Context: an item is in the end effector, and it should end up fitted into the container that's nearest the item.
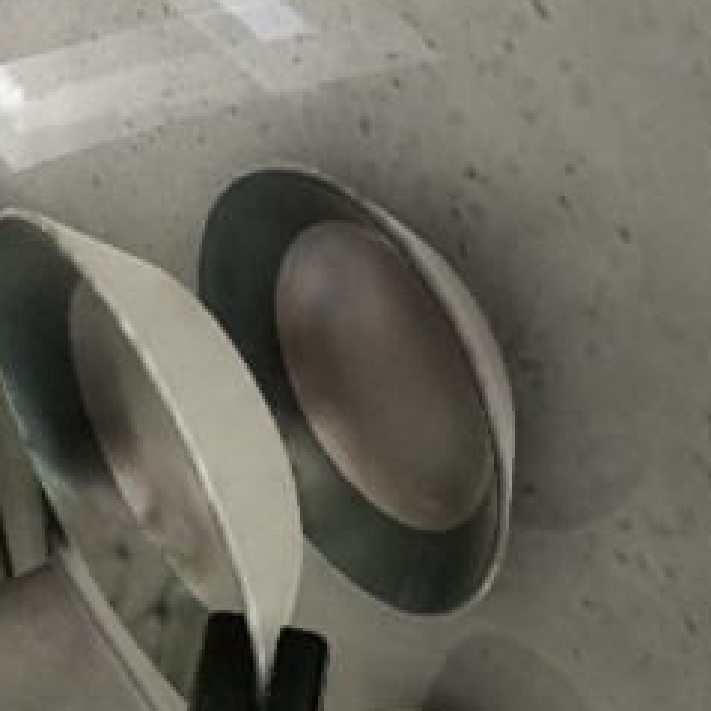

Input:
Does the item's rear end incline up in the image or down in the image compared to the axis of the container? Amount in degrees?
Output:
0.5° up
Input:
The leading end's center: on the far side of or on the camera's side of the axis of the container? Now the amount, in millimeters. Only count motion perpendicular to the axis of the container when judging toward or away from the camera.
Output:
7.7 mm to the camera's side
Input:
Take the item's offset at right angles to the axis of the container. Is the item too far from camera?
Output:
No
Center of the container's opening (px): (327, 402)
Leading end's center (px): (206, 432)
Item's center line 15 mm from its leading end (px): (126, 469)
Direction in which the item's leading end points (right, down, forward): [0.81, -0.45, 0.38]
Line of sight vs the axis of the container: 61.3°
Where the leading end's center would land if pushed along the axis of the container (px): (336, 372)
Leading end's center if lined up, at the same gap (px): (202, 461)
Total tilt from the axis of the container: 0.5°
